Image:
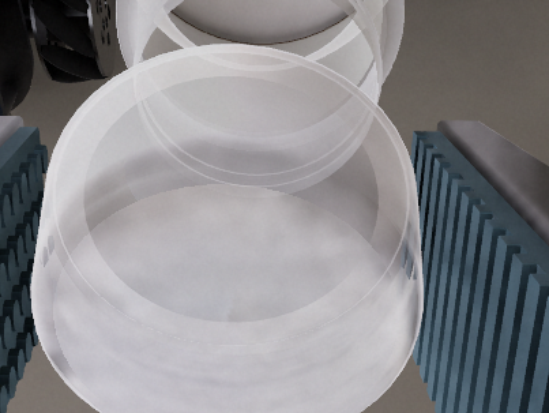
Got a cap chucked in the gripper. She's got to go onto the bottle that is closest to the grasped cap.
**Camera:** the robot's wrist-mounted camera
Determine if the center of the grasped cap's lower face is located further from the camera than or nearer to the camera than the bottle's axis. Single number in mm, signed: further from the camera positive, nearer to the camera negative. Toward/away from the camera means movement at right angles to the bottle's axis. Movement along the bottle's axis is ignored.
+1

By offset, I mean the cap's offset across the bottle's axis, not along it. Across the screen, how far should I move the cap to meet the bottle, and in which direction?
3 mm to the right

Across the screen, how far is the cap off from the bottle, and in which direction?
3 mm to the left

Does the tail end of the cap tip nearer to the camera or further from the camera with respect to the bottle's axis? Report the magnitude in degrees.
Nearer, 1°

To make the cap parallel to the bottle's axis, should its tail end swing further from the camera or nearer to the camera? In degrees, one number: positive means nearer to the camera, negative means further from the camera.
-1
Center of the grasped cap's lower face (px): (230, 212)
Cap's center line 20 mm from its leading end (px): (225, 329)
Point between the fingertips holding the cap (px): (228, 223)
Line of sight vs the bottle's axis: 30°
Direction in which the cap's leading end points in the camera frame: [0.04, -0.72, 0.69]
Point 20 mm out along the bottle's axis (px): (254, 172)
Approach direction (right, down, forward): [0.04, -0.74, 0.68]
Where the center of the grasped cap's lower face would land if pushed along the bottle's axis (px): (236, 89)
